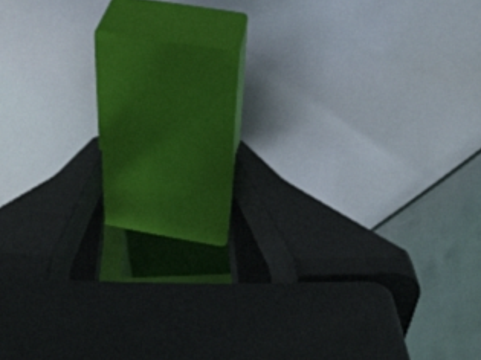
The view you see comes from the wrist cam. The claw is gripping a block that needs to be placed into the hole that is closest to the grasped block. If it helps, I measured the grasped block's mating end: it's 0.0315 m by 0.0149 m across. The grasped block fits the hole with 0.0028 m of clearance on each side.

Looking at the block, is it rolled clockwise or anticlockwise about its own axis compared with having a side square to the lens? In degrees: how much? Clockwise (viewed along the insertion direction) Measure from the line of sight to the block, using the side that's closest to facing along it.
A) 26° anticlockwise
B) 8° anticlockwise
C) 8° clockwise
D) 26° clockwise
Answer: C
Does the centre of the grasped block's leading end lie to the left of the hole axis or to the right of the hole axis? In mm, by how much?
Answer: 4.1 mm left
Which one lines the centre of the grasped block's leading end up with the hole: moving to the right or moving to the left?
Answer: right
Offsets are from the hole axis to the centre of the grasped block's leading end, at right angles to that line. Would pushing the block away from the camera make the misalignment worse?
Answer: No
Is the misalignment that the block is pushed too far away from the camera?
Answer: No
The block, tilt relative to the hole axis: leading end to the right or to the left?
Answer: left
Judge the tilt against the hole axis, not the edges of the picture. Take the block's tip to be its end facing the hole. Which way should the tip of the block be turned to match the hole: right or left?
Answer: Right
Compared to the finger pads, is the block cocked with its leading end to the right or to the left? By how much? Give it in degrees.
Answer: 1° left
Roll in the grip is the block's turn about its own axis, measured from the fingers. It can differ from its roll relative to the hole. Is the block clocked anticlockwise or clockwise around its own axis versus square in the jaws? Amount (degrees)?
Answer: 12° clockwise
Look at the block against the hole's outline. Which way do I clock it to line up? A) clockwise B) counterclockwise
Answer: B
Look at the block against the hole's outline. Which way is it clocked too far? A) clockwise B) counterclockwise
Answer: A
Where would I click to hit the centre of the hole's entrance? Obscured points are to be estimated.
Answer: x=187, y=247
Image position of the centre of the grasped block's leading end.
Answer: x=169, y=214
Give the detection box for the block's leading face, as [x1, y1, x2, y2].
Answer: [102, 183, 234, 248]
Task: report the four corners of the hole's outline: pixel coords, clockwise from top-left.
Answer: x=123, y=222, x=251, y=217, x=257, y=272, x=120, y=278
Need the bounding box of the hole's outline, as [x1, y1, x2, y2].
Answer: [120, 217, 257, 278]
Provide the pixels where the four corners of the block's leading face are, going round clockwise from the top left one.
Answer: x=116, y=183, x=234, y=204, x=226, y=248, x=102, y=225
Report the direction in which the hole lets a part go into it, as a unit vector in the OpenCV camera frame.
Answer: [0.04, 0.80, 0.60]
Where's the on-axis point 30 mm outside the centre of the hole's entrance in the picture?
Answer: x=182, y=171
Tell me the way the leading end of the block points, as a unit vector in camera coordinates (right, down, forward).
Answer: [-0.07, 0.79, 0.61]
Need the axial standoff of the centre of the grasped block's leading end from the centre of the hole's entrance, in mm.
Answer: 24.1
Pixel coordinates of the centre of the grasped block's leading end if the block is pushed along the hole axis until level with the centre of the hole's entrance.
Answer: x=175, y=274
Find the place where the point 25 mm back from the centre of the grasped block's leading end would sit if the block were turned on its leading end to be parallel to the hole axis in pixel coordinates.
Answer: x=162, y=140
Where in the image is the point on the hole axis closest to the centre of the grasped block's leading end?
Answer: x=183, y=187
